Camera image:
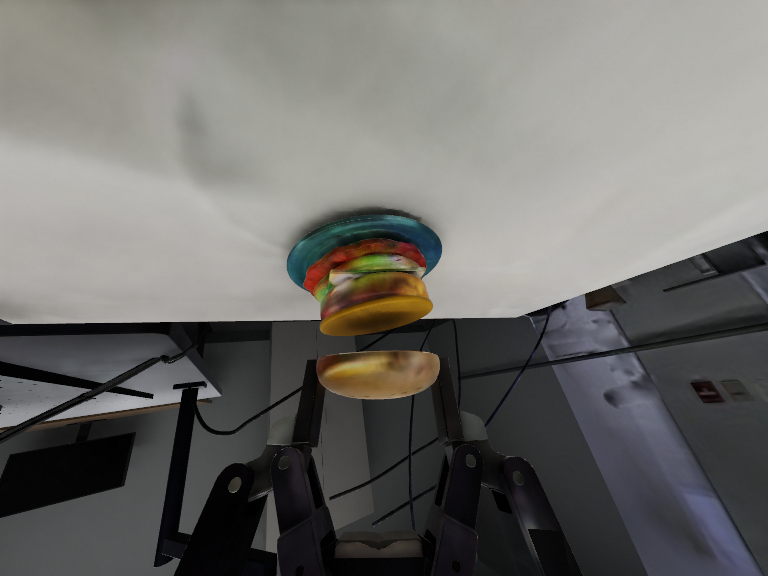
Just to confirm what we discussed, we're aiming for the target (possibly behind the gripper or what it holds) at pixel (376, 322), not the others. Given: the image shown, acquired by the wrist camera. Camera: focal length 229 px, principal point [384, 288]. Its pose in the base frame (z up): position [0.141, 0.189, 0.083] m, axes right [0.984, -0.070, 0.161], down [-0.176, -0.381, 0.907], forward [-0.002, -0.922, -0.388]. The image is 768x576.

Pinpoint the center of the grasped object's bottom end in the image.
[378, 356]

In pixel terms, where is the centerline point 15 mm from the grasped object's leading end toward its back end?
[379, 385]

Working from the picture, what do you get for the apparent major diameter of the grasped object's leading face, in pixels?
119

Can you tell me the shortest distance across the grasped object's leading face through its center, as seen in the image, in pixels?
11

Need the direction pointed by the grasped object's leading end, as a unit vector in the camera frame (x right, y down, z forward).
[-0.03, -0.93, 0.37]

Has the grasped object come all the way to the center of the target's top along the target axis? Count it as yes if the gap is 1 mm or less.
No

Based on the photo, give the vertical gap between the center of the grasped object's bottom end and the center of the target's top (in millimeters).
20.6

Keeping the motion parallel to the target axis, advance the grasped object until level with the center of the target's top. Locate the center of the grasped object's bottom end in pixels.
[373, 322]

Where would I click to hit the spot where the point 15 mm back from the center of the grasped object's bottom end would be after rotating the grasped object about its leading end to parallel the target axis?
[382, 384]

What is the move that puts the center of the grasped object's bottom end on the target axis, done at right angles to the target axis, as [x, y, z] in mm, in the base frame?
[1.5, -1.1, 0.0]

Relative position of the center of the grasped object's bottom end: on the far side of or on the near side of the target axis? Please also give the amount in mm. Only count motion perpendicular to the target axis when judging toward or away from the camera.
Unclear from this view: somewhere between 9.0 mm to the near side and 2.0 mm to the far side. I'd look again from closer, or from another side.

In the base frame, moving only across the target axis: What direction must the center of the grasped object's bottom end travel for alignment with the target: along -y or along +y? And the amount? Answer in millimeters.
Can't tell exactly from this view: somewhere between 5.0 mm -y and 6.0 mm +y. A closer look or another angle would help.

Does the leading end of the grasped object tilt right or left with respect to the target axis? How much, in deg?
8° right

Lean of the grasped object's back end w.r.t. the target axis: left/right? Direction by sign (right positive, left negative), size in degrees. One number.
-8

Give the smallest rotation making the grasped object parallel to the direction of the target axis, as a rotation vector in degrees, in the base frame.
[-1, 8, 0]

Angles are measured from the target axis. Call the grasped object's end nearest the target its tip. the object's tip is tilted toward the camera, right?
yes
